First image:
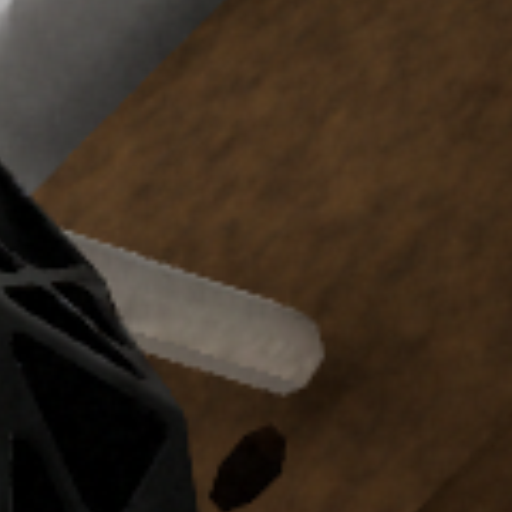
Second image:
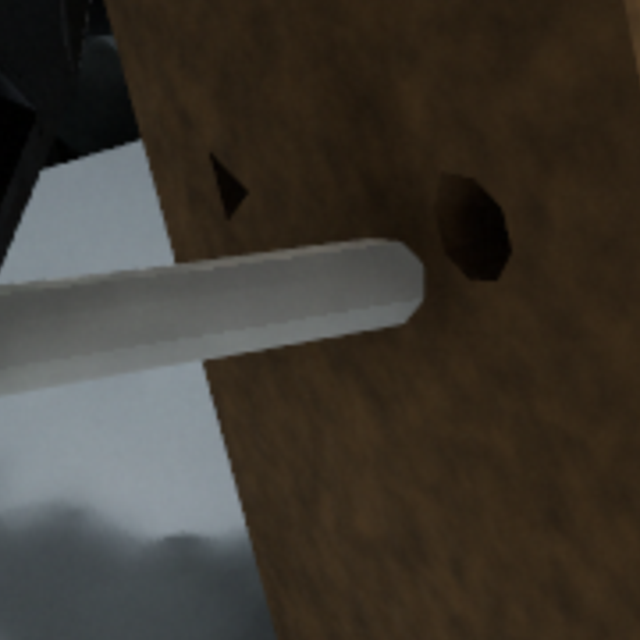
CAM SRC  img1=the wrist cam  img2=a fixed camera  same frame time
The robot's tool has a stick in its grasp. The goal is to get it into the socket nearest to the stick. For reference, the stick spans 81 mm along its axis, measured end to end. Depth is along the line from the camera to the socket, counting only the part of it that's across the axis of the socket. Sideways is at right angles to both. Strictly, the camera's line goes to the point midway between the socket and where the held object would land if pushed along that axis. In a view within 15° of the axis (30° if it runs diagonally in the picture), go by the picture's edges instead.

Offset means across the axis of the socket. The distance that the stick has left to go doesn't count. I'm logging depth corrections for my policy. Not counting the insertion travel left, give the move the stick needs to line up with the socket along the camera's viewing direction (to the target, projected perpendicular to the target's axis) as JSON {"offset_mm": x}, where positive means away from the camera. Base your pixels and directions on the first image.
{"offset_mm": -4.0}
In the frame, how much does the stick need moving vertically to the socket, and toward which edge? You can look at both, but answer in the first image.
9.4 mm, toward the bottom edge
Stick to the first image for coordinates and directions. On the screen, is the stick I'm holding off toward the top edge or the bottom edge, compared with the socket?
top
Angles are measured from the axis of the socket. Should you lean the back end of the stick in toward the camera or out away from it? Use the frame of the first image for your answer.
away
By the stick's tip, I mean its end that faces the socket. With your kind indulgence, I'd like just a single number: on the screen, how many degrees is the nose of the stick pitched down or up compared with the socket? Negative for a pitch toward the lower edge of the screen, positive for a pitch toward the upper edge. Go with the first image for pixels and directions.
+18.3°
